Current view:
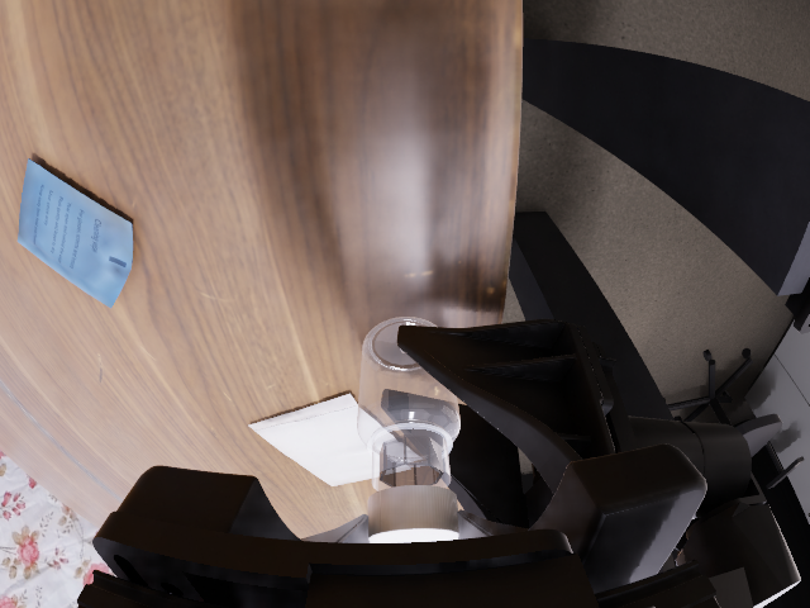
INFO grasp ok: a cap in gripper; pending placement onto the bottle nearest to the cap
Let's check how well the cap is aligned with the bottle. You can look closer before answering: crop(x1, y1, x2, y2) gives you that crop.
crop(350, 400, 490, 540)
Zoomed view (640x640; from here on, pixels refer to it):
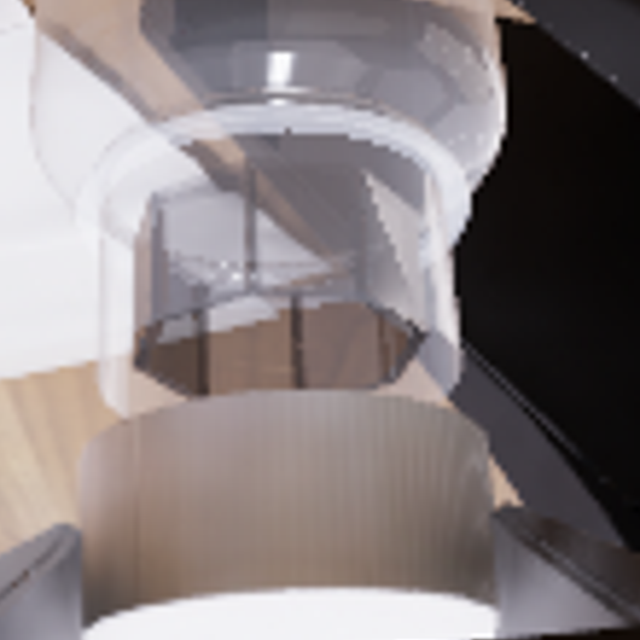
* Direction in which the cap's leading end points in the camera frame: [-0.03, -0.66, 0.75]
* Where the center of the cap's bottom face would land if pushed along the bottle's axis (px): (281, 399)
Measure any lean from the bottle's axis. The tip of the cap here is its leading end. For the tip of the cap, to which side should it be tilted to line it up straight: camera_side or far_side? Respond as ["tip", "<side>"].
["tip", "far_side"]
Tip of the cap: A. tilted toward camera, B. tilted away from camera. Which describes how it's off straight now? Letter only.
A
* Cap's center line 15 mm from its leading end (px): (290, 615)
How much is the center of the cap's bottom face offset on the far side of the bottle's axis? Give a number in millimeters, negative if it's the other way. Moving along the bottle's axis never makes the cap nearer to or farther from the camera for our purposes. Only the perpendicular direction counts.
10.1
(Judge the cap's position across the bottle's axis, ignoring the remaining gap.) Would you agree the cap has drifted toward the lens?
No
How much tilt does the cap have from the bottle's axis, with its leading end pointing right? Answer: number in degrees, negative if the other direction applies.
-0.3
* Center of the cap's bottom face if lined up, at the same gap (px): (279, 418)
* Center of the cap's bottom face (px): (283, 461)
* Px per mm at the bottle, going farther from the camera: 4.8
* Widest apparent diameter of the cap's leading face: 409 px
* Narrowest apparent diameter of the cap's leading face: 132 px
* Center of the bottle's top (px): (277, 353)
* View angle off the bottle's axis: 64.0°
